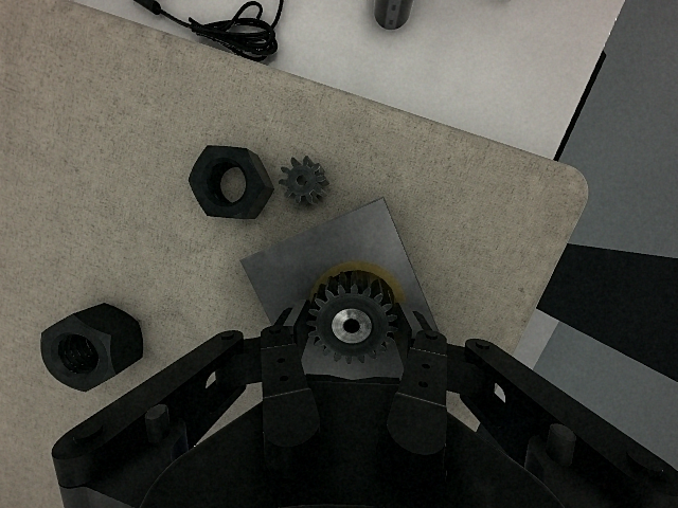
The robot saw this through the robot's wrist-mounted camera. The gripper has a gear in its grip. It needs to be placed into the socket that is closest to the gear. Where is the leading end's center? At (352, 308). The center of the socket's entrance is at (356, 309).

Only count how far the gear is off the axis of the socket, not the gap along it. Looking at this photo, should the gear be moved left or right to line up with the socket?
It should be moved right.
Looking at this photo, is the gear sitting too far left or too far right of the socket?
It's sitting too far left.
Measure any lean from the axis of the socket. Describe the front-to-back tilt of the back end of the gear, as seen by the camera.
Leaning away from the camera
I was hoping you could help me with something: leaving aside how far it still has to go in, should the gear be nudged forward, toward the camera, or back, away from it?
back
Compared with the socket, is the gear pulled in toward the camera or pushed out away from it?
Pulled in
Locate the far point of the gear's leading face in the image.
(351, 342)
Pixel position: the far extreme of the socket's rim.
(356, 346)
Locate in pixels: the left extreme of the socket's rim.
(317, 308)
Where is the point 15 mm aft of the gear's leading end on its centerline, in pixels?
(351, 321)
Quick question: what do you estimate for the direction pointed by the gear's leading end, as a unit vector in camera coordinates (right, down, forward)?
[0.06, -0.29, 0.95]
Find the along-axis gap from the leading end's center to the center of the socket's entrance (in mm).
5
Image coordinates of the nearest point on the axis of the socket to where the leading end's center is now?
(357, 311)
